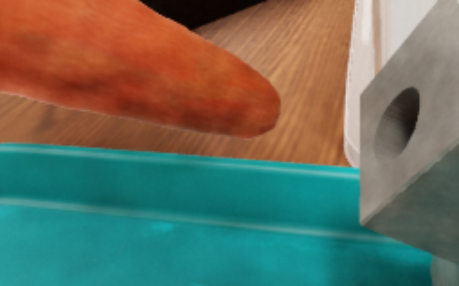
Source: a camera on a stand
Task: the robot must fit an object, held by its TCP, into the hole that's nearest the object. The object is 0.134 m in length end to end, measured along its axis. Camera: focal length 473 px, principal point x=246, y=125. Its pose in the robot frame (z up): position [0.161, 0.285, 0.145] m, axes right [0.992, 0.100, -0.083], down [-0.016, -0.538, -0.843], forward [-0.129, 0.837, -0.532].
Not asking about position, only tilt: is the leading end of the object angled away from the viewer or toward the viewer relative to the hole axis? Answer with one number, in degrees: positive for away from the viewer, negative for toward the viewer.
4

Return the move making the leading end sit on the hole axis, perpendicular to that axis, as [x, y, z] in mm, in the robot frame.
[2.3, 4.8, 4.4]

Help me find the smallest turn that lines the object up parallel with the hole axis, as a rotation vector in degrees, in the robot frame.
[-2, -2, -3]

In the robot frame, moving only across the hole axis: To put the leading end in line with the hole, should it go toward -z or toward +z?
+z

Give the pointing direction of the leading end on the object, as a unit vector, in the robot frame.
[0.86, 0.08, -0.51]
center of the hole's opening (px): x=396, y=125
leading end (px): x=279, y=119
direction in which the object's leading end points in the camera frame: [0.90, 0.37, 0.23]
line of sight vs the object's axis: 73°

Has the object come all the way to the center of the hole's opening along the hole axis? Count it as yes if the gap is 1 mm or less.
no
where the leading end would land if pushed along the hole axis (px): x=383, y=164
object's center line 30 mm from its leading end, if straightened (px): x=94, y=40
